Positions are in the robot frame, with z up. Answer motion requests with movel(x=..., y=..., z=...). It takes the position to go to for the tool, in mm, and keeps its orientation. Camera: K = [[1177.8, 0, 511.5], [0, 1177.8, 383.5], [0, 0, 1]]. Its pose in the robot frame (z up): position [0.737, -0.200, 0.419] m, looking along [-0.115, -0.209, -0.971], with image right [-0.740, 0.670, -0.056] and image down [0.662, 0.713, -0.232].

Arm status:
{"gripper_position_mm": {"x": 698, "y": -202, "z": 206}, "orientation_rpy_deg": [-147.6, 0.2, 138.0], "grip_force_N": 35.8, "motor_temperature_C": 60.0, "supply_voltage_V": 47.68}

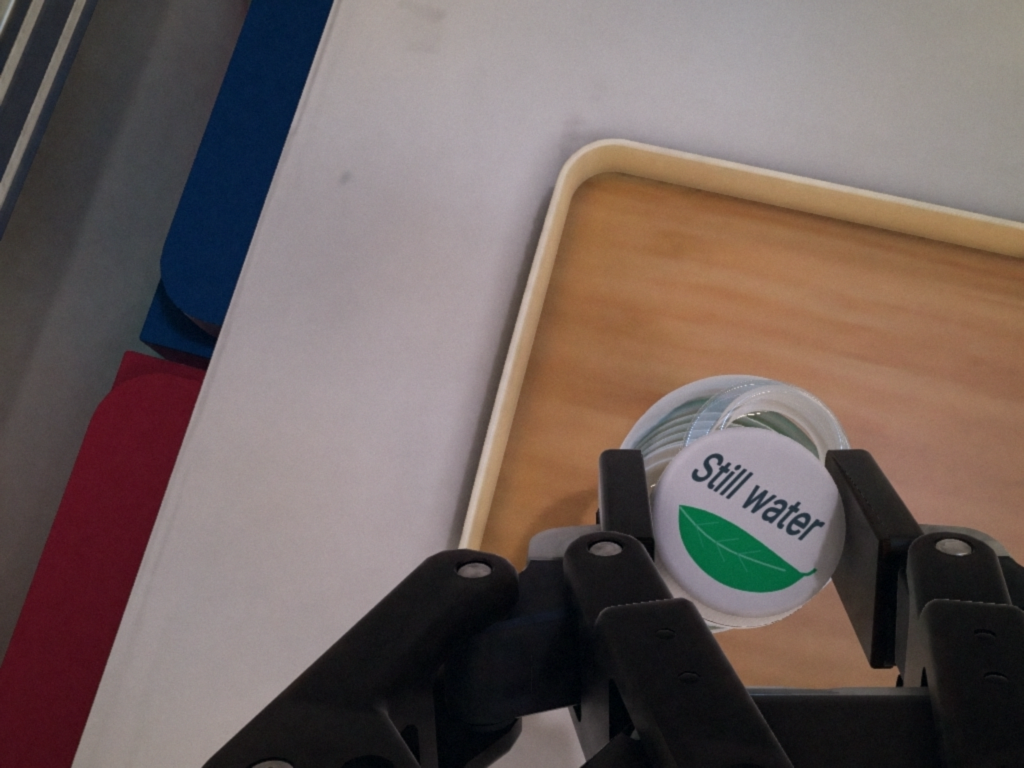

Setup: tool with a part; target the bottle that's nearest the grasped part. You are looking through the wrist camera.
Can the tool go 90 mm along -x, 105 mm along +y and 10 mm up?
movel(x=608, y=-97, z=216)
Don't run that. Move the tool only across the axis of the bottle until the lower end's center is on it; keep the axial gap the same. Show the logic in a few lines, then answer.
Now at {"x": 698, "y": -202, "z": 206}
Move by {"x": -21, "y": -6, "z": 0}
x: 698 - 21 = 677
y: -202 - 6 = -208
z: 206 + 0 = 206
Answer: movel(x=677, y=-208, z=206)
